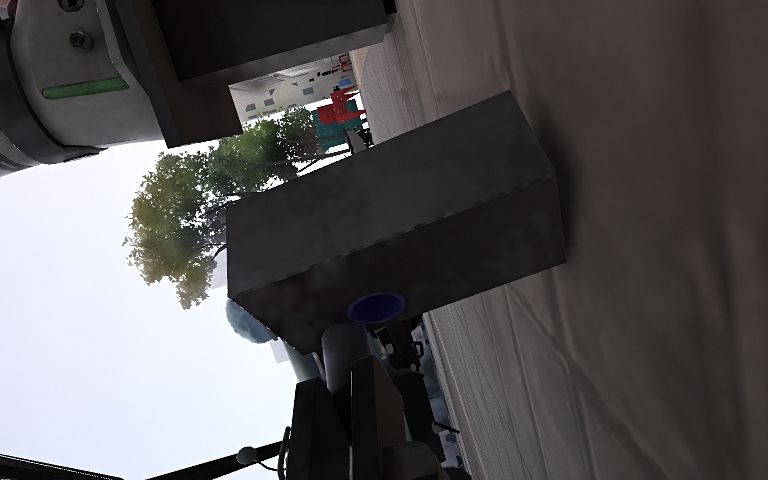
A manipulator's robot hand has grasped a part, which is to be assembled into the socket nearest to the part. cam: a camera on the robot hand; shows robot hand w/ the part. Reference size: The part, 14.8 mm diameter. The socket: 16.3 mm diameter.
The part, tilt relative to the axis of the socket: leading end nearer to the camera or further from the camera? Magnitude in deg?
0°
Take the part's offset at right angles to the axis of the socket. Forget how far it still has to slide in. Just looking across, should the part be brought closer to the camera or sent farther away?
closer
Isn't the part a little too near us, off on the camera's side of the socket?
No
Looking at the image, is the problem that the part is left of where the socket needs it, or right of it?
It's left of it.
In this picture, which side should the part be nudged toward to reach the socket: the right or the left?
It should be nudged toward the right.
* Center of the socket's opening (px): (376, 308)
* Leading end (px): (344, 329)
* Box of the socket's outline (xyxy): [351, 294, 401, 321]
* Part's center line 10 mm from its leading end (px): (348, 357)
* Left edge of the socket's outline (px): (351, 313)
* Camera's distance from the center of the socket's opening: 17.2 cm
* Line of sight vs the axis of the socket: 60°
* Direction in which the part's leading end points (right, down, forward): [-0.18, -0.78, 0.60]
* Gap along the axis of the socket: 3 mm
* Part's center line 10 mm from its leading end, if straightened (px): (348, 357)
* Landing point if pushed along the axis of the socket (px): (342, 320)
